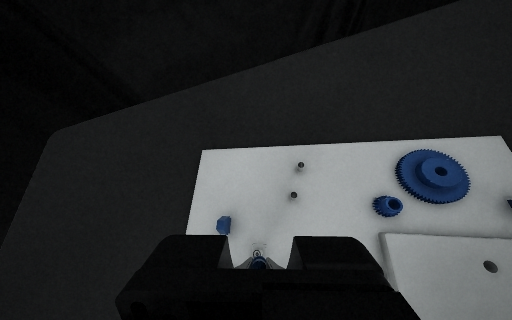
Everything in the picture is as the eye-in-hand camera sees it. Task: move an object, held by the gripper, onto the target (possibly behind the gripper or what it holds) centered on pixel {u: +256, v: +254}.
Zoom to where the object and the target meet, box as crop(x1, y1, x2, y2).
crop(220, 190, 320, 290)
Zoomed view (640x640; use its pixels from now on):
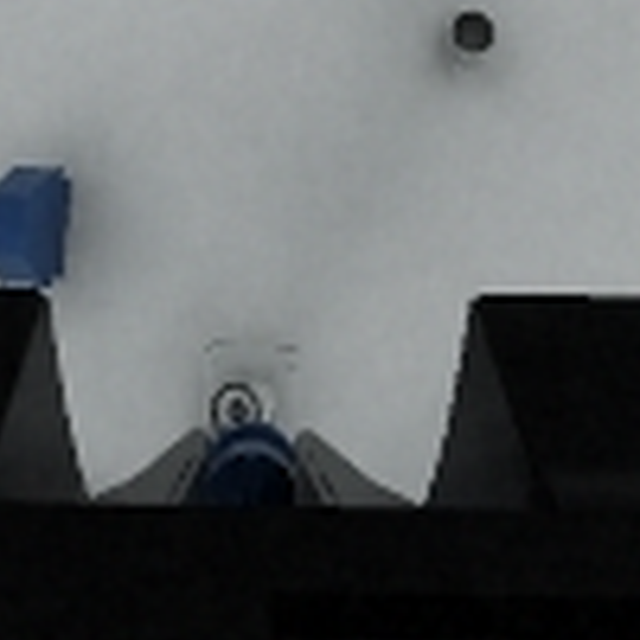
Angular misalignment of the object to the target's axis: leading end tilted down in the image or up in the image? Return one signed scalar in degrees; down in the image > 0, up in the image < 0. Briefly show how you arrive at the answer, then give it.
Leading end at (252, 474)
10 mm back along its center line: (251, 497)
If it were straight, that would be at (239, 488)
The difference has a component of 7.9 px down in the image
At about 8.59 px/mm, that's 7.9 / 8.59 = 0.9 mm
Its tail end leans asin(0.9 / 10) = 5° that way, so its leading end points up in the image
=> -5
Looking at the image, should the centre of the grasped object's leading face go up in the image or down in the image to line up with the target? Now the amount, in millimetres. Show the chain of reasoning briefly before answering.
Leading end at (252, 474), target at (235, 412)
Gap along the axis ≈ 21.8 mm
Pushed straight on, it lands at (274, 449)
Its miss has a component of 35.7 px down in the image
Scale that way ≈ 6.91 px/mm
Offset = 35.7 / 6.91 = 5.2 mm
=> Up, 5.2 mm
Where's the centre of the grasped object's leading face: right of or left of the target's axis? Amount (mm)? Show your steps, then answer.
Leading end at (252, 474), target at (235, 412)
Gap along the axis ≈ 21.8 mm
Pushed straight on, it lands at (274, 449)
Its miss has a component of 39.3 px right
Scale that way ≈ 5.87 px/mm
Offset = 39.3 / 5.87 = 6.7 mm
=> Right, 6.7 mm
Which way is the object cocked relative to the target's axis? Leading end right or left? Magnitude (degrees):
Left, 10 degrees
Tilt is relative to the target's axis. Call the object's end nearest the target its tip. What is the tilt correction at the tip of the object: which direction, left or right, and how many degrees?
Right, 10°
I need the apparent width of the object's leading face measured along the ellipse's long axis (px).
114 px
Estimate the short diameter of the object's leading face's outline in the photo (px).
97 px
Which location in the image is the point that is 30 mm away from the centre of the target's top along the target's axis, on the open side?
(195, 441)
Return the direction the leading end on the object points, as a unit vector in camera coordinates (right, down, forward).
[0.03, 0.31, 0.95]
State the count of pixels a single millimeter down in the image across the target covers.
6.8
